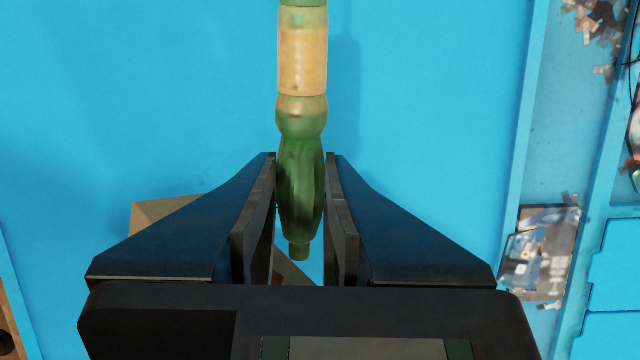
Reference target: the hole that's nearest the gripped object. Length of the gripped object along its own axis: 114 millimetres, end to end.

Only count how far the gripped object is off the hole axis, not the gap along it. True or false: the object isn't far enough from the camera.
False
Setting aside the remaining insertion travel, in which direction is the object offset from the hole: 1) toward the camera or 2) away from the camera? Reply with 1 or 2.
2
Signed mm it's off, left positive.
-10.1 mm
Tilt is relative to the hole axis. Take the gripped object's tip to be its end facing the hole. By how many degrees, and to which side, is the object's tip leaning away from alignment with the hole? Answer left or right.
13 degrees, right
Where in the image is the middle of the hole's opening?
[260, 280]
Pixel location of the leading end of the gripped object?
[299, 256]
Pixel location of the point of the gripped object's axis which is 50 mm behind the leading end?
[301, 104]
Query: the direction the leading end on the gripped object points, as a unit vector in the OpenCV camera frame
[-0.03, 0.92, 0.40]
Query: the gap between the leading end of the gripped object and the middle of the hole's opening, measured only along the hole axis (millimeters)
11.9 mm
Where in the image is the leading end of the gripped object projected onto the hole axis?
[267, 250]
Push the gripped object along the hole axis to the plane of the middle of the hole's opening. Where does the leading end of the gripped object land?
[290, 285]
